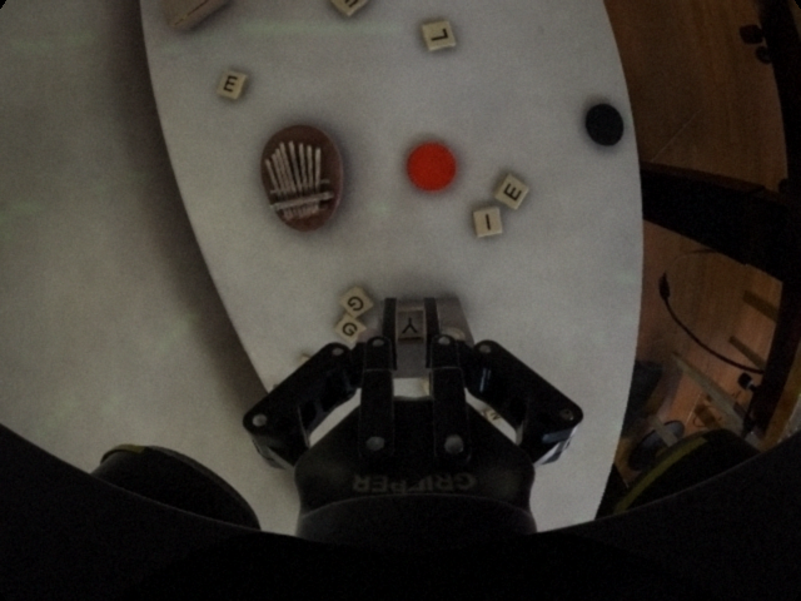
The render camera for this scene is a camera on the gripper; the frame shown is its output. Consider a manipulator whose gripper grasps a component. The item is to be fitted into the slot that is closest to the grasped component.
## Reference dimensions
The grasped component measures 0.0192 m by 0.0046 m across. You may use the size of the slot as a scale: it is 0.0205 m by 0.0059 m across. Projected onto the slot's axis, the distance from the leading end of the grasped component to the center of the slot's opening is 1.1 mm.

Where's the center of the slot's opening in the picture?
(404, 337)
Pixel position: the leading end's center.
(409, 335)
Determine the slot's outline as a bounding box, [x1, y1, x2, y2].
[386, 334, 421, 340]
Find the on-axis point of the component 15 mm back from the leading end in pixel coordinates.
(408, 315)
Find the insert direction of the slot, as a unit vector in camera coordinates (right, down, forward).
[0.06, 0.91, 0.41]
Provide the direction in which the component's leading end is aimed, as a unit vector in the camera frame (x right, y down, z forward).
[0.02, 0.85, 0.52]
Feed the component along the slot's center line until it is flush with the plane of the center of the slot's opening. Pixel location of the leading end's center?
(409, 337)
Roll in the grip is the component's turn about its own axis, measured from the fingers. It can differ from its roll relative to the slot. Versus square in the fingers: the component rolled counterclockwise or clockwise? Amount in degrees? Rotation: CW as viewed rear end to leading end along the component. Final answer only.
counterclockwise, 6°
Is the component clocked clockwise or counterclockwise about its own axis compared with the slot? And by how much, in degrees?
counterclockwise, 6°
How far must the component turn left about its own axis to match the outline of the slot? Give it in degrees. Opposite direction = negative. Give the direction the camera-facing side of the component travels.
6
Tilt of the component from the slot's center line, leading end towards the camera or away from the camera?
away
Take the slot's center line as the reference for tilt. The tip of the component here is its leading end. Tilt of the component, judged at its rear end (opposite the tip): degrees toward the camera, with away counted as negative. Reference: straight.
7°
